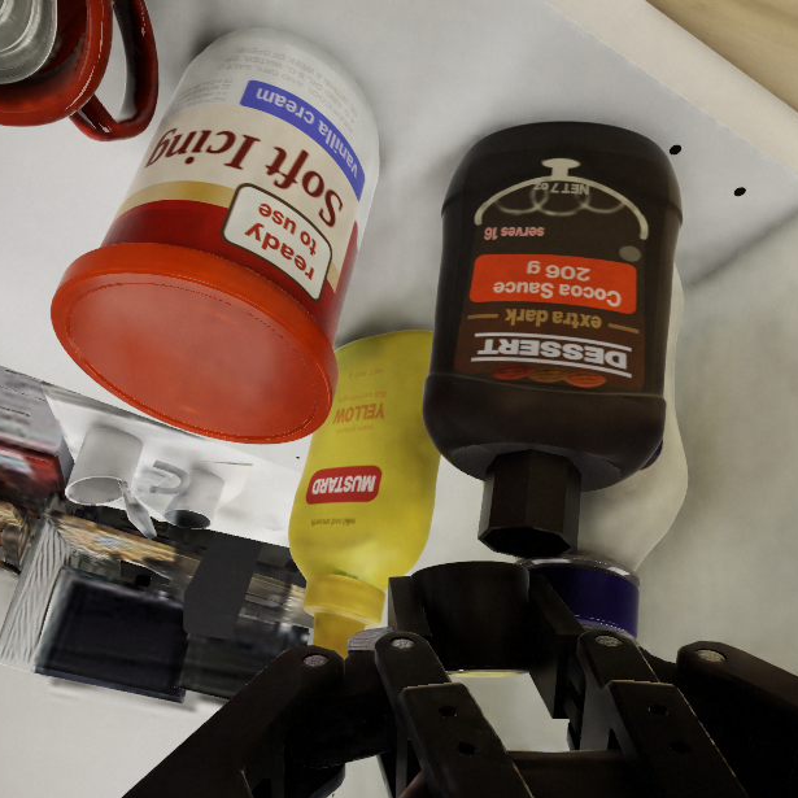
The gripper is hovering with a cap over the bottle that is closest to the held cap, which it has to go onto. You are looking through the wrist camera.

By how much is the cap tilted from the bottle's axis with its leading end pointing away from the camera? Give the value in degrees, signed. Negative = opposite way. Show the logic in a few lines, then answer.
If it were straight, the cap would be seen about 73° from end-on
It's seen about 77° from end-on
Its rear end leans 77 - 73 = 4° away from the camera, so its leading end points toward the camera
So: -4
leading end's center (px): [468, 575]
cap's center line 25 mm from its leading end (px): [475, 669]
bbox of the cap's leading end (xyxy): [410, 560, 528, 587]
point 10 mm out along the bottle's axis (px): [522, 577]
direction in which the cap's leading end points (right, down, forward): [-0.01, -0.94, 0.35]
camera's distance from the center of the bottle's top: 17.2 cm
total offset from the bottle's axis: 14.4 mm
